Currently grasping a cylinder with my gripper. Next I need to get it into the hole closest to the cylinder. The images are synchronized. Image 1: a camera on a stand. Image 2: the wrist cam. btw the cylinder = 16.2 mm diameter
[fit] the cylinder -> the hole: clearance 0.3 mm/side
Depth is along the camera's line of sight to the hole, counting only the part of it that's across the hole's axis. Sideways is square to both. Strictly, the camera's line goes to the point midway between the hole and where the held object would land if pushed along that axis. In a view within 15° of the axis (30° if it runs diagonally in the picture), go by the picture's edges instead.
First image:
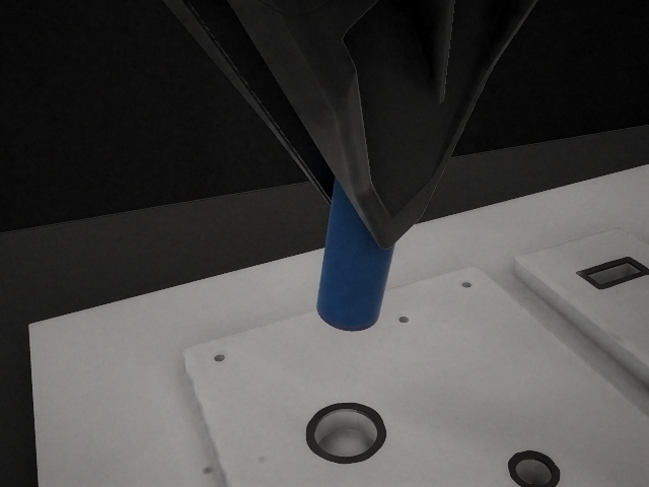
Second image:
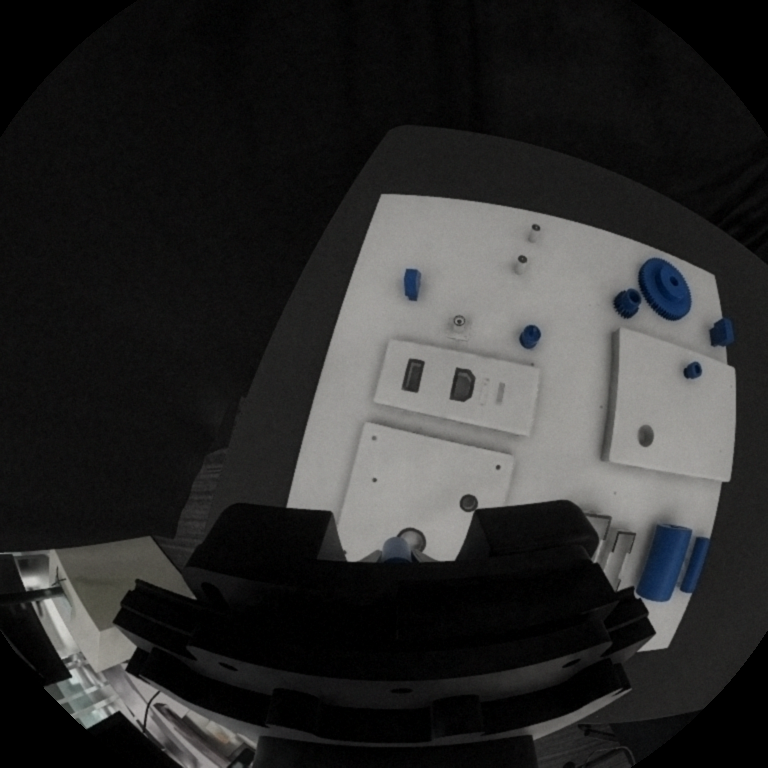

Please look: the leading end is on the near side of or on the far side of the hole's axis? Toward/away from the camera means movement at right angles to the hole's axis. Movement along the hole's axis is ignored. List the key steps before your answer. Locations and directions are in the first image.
The first image: leading end at (347, 310), hole at (345, 431)
The second image: leading end at (396, 549), hole at (410, 542)
Let g be the gap along the axis, d the offset away from the first image's camera, and s the offset to the right in the first image
s ≈ 1.7 mm
In the first image it looks 29.7 mm out along the axis: 0.68 g + 0.73 d = 29.7
In the second image it looks -6.4 mm across the axis (right is positive): -0.97 d + 0.26 s = -6.4
Solving: g = 36.1 mm, d = 7.1 mm
=> far side
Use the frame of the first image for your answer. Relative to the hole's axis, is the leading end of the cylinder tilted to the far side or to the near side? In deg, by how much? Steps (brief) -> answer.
If it were straight, the cylinder would be seen about 53° from end-on
It's seen about 48° from end-on
Its rear end leans 53 - 48 = 5° to the near side, so its leading end points to the far side
=> far side, 5°
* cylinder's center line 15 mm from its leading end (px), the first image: (356, 264)
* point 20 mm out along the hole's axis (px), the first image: (343, 376)
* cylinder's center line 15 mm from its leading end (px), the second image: (396, 555)
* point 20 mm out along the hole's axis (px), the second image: (407, 550)
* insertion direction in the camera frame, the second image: [0.20, 0.22, 0.96]
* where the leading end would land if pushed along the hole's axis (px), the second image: (404, 534)
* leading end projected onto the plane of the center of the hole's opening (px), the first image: (351, 412)
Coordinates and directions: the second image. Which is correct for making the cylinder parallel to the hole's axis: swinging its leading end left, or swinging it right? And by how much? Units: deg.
right, 7°
